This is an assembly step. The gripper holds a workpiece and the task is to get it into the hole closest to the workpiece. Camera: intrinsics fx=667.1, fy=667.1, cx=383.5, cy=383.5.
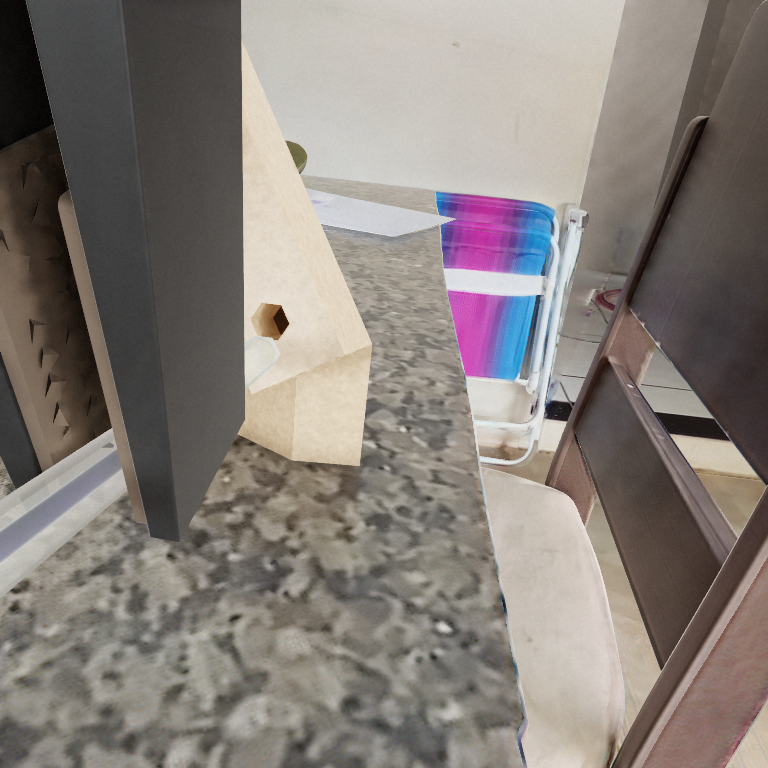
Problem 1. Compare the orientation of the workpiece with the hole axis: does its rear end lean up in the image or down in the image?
down
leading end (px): (263, 351)
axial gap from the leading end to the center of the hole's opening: 2.2 mm
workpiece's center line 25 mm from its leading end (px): (224, 381)

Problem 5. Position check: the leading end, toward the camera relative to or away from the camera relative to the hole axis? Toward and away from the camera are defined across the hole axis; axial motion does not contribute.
away

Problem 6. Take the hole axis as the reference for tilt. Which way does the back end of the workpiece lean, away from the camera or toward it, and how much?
Away from the camera, 2 degrees.

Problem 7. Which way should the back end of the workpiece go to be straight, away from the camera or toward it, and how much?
Toward the camera, 2 degrees.
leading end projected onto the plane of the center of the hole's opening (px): (266, 350)
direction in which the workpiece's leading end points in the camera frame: [0.13, -0.28, 0.95]
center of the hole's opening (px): (269, 321)
